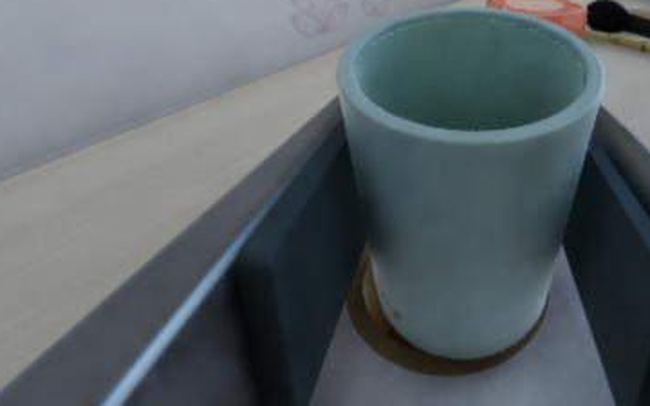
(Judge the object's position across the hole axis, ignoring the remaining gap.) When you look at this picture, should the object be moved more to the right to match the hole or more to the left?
left
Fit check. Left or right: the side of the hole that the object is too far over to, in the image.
Right
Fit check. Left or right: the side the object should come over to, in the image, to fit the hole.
Left
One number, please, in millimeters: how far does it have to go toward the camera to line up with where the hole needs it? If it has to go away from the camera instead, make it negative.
-2.0 mm
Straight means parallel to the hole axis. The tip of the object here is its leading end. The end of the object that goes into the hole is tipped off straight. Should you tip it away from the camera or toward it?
toward
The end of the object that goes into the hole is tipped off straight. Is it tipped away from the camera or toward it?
away
